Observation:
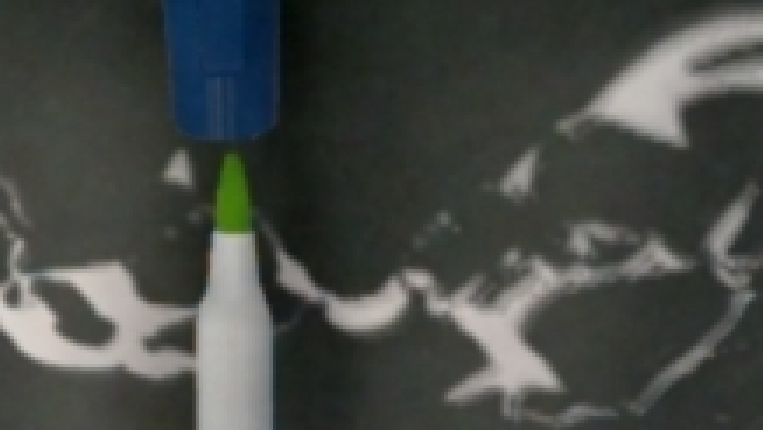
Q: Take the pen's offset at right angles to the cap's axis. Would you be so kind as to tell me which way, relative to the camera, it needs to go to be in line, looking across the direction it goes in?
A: Away from the camera

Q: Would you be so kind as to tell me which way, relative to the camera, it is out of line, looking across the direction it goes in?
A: Toward the camera

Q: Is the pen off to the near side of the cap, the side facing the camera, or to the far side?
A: near

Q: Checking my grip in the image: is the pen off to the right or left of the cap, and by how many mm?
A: Right, 0.6 mm

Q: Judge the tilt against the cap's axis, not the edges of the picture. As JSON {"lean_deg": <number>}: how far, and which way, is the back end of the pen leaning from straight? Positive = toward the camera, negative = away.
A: {"lean_deg": 16}

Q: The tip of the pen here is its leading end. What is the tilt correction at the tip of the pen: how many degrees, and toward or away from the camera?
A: 16° toward the camera

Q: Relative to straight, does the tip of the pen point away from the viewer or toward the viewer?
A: away
